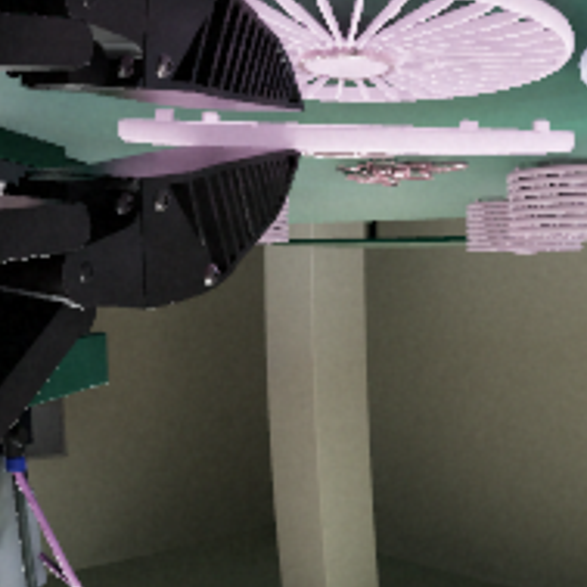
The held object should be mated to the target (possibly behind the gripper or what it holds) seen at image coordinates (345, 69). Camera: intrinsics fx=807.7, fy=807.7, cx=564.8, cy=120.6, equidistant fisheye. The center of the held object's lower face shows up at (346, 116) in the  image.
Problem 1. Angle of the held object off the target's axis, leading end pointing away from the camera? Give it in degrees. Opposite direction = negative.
-10
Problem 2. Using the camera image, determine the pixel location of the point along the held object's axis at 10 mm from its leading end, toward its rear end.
(345, 148)
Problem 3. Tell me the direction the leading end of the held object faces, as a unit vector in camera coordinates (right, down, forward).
[0.03, -1.00, 0.01]
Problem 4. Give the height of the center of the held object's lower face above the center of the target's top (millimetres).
14.3 mm
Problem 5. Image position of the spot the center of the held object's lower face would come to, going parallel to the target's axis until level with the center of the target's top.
(347, 71)
